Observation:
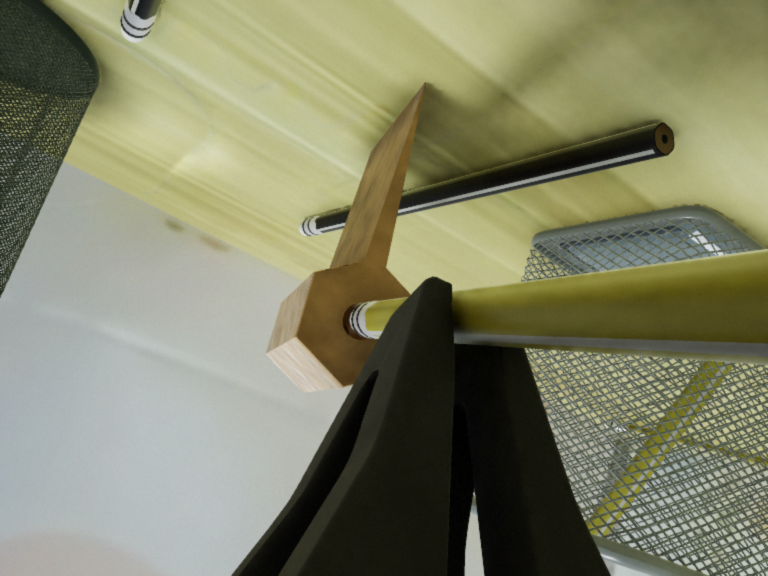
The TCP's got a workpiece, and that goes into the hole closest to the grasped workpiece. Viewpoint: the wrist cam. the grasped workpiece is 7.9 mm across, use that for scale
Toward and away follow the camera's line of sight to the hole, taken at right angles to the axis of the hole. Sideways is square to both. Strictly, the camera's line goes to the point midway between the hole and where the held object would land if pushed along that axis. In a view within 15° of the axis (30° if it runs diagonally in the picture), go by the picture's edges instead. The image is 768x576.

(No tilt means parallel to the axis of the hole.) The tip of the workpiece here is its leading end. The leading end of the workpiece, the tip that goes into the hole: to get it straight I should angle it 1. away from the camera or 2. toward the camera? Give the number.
2
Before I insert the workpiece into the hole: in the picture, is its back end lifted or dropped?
Dropped
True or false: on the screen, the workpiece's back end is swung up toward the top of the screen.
False
